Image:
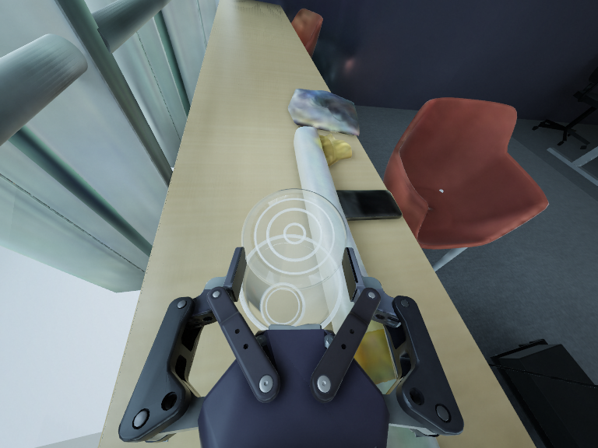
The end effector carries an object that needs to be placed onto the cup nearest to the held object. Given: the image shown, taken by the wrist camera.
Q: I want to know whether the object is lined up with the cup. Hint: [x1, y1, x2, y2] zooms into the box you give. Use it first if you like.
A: [160, 140, 410, 390]
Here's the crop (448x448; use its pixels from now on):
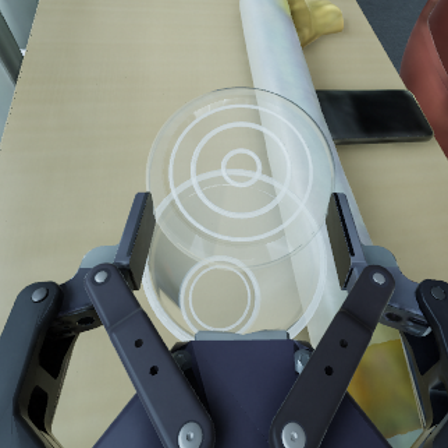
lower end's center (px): (241, 172)
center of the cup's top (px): (237, 247)
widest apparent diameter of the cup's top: 190 px
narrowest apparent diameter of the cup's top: 185 px
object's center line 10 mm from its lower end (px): (241, 166)
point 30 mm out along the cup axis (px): (245, 224)
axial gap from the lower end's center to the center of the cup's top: 14.8 mm
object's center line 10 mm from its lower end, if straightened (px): (243, 162)
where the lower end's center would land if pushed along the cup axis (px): (238, 186)
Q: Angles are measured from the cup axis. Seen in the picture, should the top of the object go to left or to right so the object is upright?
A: right
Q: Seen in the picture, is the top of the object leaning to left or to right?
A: left
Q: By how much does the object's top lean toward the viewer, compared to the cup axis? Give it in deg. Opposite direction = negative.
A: 14
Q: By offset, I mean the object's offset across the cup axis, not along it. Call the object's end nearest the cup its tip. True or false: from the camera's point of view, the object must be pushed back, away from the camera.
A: False
